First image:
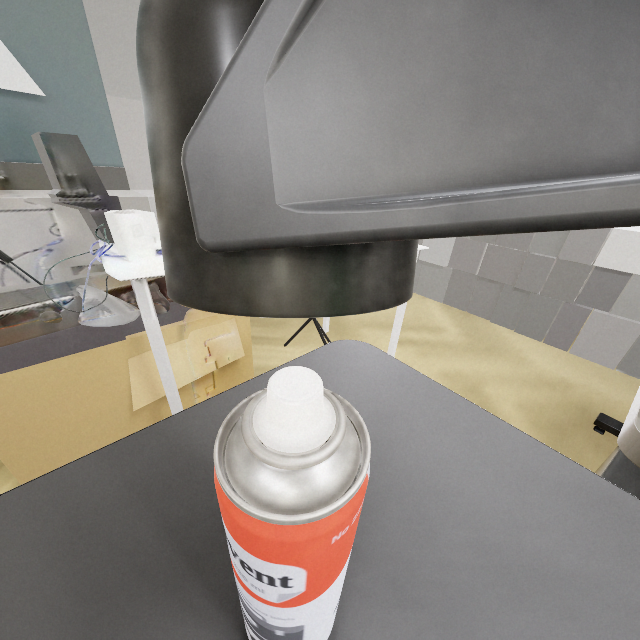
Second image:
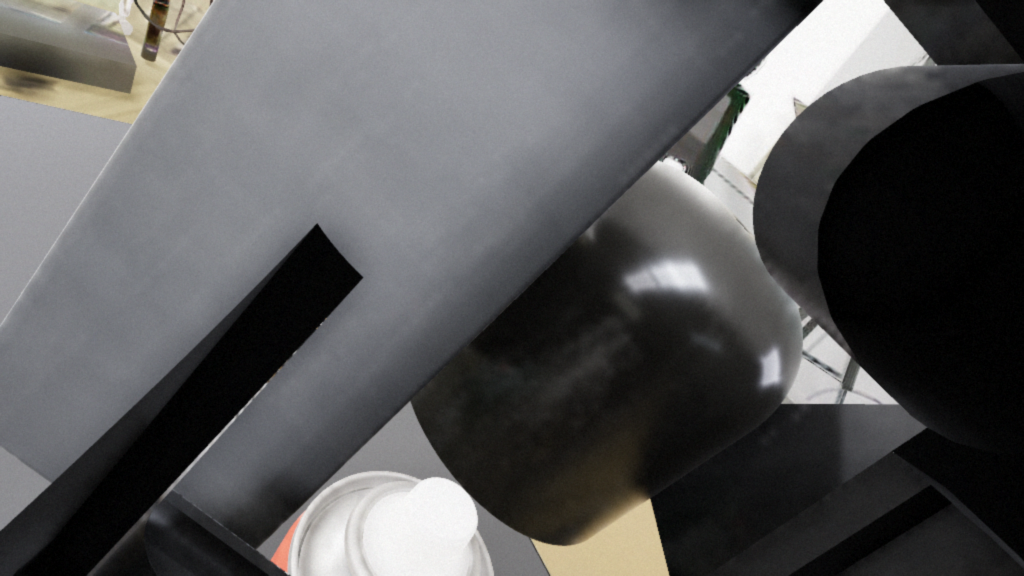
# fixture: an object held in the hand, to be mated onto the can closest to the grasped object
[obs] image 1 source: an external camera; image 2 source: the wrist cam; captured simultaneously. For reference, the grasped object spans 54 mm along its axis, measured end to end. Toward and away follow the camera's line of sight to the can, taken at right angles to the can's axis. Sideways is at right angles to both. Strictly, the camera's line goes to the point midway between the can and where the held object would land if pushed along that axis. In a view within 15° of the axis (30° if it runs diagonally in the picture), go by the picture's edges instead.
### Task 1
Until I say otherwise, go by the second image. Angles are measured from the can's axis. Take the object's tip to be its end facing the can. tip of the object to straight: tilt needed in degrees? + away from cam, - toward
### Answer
+6°

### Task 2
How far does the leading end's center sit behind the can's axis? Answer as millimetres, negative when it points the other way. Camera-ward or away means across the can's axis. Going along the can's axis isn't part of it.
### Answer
0.2

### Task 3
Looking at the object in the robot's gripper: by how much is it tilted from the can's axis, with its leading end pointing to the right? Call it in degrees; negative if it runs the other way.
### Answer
-11
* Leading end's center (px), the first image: (294, 286)
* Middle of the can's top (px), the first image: (296, 382)
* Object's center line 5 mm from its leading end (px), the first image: (294, 264)
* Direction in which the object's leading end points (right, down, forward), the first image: [-0.02, 0.96, 0.29]
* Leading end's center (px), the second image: (512, 412)
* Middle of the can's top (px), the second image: (446, 508)
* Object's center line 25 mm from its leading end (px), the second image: (608, 333)
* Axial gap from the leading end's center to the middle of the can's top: 30.2 mm
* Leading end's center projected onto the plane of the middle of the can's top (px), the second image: (441, 502)
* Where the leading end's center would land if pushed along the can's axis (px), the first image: (293, 385)
